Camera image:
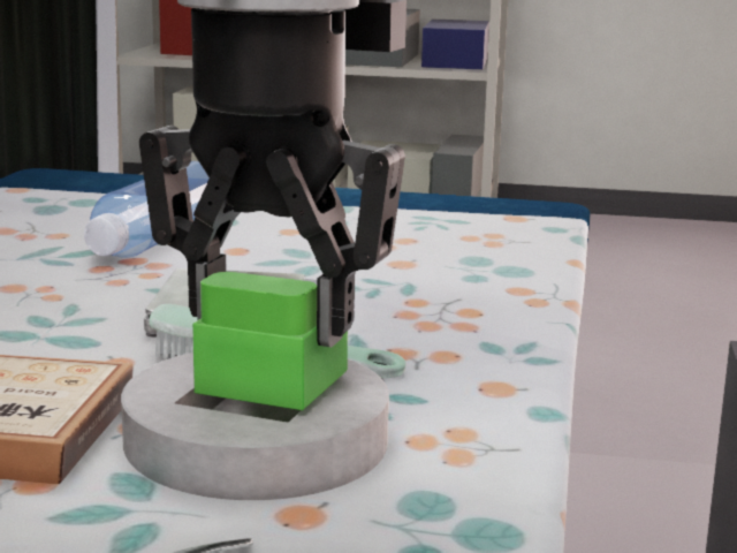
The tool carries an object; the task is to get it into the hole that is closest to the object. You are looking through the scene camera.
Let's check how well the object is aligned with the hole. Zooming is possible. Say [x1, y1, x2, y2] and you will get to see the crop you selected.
[90, 220, 410, 540]
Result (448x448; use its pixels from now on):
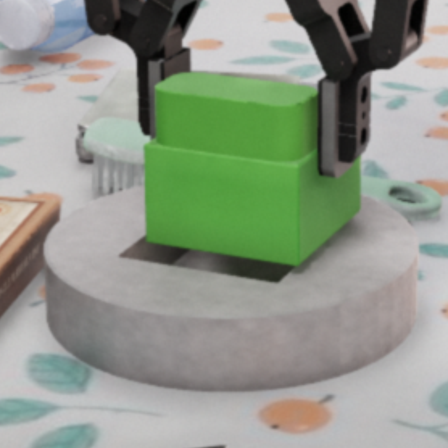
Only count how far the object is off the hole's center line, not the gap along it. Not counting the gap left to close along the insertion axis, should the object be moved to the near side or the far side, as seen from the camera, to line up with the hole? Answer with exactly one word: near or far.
near
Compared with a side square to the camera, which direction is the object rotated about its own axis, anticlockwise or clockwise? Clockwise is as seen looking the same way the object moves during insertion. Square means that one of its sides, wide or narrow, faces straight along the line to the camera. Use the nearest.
clockwise
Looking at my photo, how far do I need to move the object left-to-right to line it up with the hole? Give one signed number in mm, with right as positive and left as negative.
-8.8 mm
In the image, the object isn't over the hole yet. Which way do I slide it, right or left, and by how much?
Left, 8.8 mm
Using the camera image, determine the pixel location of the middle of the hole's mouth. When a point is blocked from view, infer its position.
(233, 238)
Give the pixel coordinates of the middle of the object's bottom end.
(256, 226)
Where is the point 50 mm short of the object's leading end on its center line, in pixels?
(255, 101)
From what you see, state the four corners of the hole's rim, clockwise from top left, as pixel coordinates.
(116, 256), (193, 198), (342, 221), (278, 283)
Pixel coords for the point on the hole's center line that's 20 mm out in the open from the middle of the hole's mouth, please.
(232, 189)
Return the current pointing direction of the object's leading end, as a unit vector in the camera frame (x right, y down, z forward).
[-0.02, 0.96, 0.27]
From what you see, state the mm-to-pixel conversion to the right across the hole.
2.6
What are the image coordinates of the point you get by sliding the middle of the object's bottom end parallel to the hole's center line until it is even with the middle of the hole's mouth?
(256, 234)
